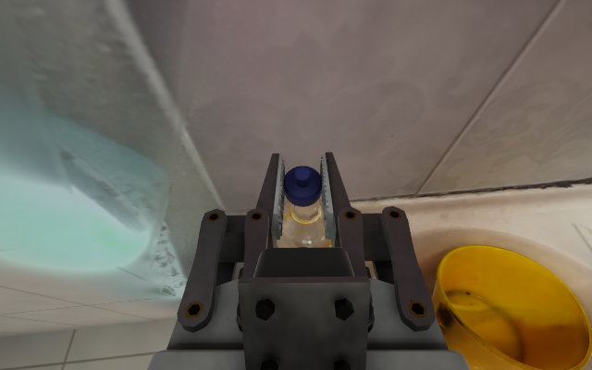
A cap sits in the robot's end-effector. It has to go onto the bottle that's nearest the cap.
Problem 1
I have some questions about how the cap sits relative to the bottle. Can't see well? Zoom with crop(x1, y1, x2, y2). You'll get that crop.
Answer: crop(230, 130, 330, 230)
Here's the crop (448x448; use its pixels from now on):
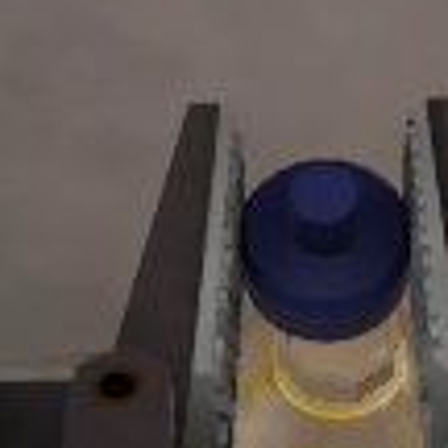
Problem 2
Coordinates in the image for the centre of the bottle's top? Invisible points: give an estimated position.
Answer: (339, 330)
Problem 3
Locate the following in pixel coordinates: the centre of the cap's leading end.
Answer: (325, 264)
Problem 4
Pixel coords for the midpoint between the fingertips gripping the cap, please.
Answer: (324, 176)
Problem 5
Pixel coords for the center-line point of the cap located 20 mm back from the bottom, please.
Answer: (323, 200)
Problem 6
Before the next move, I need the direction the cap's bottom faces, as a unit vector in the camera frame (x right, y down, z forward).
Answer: [0.04, 0.45, 0.89]
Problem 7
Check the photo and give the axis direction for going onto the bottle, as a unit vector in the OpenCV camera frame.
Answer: [0.02, 0.54, 0.84]
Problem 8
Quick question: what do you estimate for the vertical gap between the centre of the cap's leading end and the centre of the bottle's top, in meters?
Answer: 0.015 m
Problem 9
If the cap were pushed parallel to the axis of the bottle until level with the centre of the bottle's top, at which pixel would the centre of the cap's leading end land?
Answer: (325, 313)
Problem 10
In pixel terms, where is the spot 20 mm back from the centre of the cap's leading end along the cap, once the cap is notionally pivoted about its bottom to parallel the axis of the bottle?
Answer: (325, 186)
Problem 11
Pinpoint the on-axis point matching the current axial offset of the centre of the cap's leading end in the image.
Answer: (340, 281)
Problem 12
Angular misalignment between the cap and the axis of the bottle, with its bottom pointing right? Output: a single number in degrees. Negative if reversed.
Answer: 0.7
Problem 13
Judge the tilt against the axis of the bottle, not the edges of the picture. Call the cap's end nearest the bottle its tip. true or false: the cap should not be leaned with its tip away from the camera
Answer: true
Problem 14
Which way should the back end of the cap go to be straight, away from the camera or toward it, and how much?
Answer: Away from the camera, 6.1 degrees.
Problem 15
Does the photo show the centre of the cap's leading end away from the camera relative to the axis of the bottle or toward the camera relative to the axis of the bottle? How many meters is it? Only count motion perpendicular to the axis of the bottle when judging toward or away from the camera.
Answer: Away, 0.003 m
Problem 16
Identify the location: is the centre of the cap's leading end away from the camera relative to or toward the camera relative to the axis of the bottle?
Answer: Away
